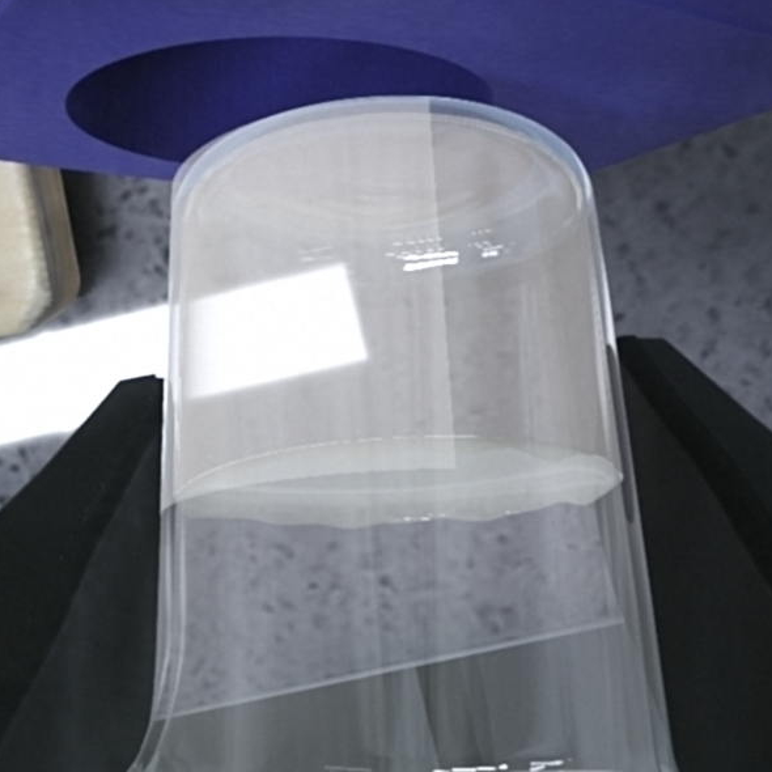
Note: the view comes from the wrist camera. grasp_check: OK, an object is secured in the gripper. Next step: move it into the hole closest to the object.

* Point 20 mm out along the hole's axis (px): (284, 301)
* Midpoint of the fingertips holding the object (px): (395, 424)
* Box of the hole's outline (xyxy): [65, 36, 494, 169]

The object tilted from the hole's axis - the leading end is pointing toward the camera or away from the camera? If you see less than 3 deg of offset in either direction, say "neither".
Away
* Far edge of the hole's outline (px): (291, 170)
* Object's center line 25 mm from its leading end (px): (393, 405)

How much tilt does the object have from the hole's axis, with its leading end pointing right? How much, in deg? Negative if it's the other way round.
-0.7
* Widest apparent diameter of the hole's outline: 429 px
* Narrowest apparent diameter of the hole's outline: 133 px
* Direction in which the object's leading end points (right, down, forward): [-0.04, -0.89, 0.45]
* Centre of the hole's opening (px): (283, 114)
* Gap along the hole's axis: 5.9 mm
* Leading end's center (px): (381, 170)
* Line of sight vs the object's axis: 66.7 deg

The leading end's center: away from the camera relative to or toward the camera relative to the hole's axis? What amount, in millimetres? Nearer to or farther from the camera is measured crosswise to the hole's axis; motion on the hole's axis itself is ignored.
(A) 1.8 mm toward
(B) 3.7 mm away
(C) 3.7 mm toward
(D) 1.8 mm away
D

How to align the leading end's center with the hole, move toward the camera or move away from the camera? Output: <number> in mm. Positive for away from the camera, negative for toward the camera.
-1.8
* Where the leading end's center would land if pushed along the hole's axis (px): (379, 118)
